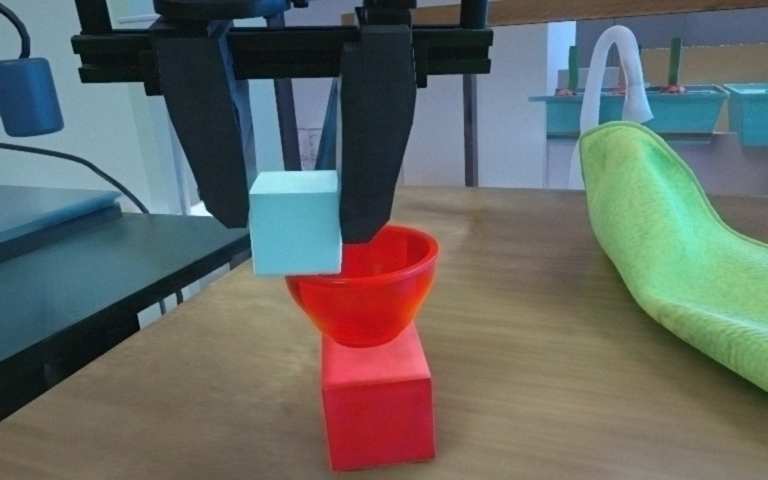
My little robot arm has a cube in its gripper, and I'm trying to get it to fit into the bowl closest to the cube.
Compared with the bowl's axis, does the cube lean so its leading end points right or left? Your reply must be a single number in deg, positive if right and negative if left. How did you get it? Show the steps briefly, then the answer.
Leading end at [301, 259]
20 mm back along its center line: [296, 191]
If it were straight, that would be at [292, 191]
The difference has a component of 4.2 px right
At about 3.7 px/mm, that's 4.2 / 3.7 = 1.1 mm
Its upper end leans asin(1.1 / 20) = 3° that way, so its leading end points left
Answer: -3
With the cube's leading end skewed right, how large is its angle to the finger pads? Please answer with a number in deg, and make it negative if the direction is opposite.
0
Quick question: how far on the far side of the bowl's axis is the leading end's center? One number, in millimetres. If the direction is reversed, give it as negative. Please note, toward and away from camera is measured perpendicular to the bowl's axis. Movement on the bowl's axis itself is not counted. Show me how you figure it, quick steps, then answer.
Leading end at [301, 259], bowl at [358, 249]
Gap along the axis ≈ 0.9 mm
Pushed straight in, it lands at [301, 262]
Its miss has a component of 7.0 px towards the camera
Scale that way ≈ 1.21 px/mm
Offset = 7.0 / 1.21 = 5.8 mm
Answer: -5.8
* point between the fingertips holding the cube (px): [298, 209]
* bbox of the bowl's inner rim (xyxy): [286, 226, 430, 278]
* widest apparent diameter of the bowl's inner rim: 144 px
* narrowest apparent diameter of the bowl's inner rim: 50 px
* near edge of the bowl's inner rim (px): [365, 277]
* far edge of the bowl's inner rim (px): [353, 227]
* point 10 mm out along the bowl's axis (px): [355, 217]
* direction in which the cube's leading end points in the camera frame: [0.01, 0.94, 0.34]
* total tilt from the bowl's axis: 3 degrees
